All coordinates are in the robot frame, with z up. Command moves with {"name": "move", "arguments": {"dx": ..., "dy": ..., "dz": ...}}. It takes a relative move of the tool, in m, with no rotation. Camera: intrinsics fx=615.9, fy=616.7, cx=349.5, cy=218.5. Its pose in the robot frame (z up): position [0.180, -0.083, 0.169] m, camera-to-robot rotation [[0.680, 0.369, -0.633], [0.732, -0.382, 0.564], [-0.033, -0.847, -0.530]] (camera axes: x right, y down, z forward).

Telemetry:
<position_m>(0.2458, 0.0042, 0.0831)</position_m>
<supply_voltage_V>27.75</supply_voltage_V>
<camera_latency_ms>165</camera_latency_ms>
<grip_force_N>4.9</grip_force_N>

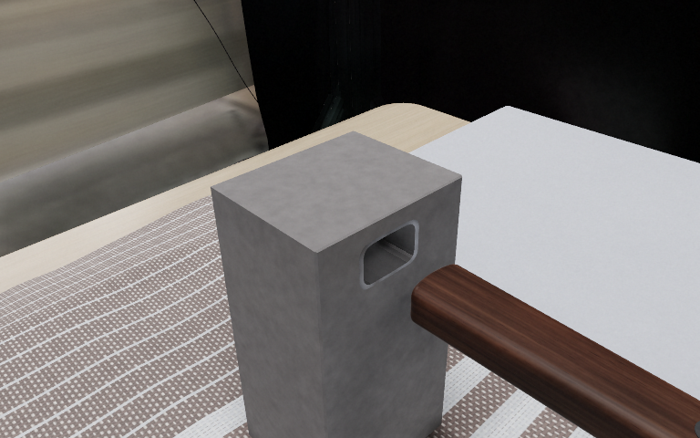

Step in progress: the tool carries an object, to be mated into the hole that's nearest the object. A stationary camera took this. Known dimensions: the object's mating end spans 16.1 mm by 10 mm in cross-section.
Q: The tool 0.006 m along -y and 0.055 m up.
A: {"name": "move", "arguments": {"dx": 0.0000, "dy": -0.0060, "dz": 0.0550}}
